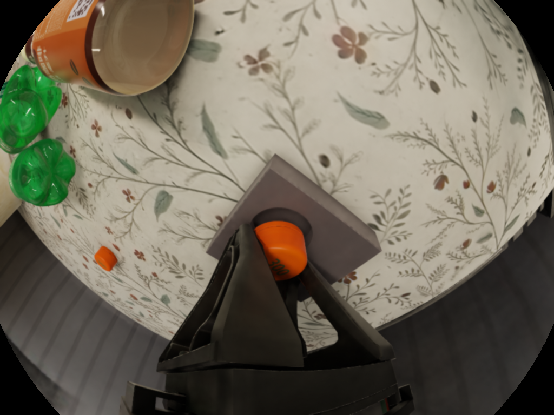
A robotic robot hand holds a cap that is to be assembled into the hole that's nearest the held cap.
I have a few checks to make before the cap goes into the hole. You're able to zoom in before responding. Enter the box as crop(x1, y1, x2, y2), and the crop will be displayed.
crop(210, 140, 350, 280)
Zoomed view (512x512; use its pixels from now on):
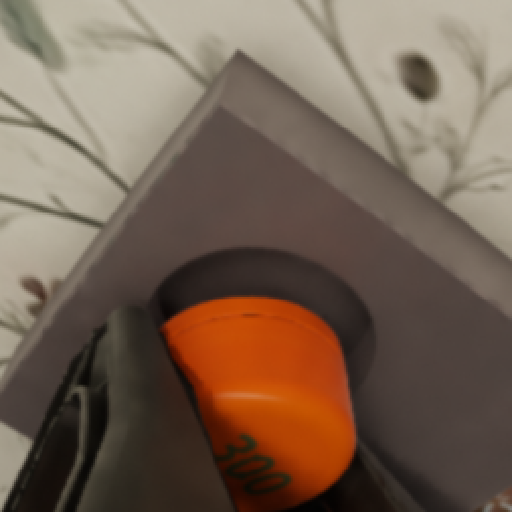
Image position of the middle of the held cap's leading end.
[243, 369]
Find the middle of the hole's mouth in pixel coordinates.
[258, 344]
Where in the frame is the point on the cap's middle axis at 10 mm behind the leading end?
[246, 420]
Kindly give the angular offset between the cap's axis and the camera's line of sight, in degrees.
47.7
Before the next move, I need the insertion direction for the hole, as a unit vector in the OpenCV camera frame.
[0.11, -0.55, 0.82]
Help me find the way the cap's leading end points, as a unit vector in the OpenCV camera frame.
[-0.05, -0.62, 0.78]
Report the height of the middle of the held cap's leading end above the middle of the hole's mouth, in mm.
5.0
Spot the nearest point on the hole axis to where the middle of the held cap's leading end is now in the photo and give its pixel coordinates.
[255, 366]
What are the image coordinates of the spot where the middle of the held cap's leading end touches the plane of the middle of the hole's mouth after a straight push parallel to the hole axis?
[246, 347]
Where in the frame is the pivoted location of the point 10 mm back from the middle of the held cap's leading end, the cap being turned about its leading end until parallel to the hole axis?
[234, 417]
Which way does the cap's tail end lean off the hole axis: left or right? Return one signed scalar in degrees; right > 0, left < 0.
9.9
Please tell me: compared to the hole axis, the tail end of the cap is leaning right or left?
Right
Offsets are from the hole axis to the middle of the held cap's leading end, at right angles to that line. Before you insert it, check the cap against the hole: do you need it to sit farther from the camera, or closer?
Closer
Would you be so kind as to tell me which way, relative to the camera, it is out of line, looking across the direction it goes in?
Away from the camera
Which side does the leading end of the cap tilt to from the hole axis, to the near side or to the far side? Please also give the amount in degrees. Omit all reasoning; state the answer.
3.4° to the near side
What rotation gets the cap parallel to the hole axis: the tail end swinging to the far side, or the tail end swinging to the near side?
Near side
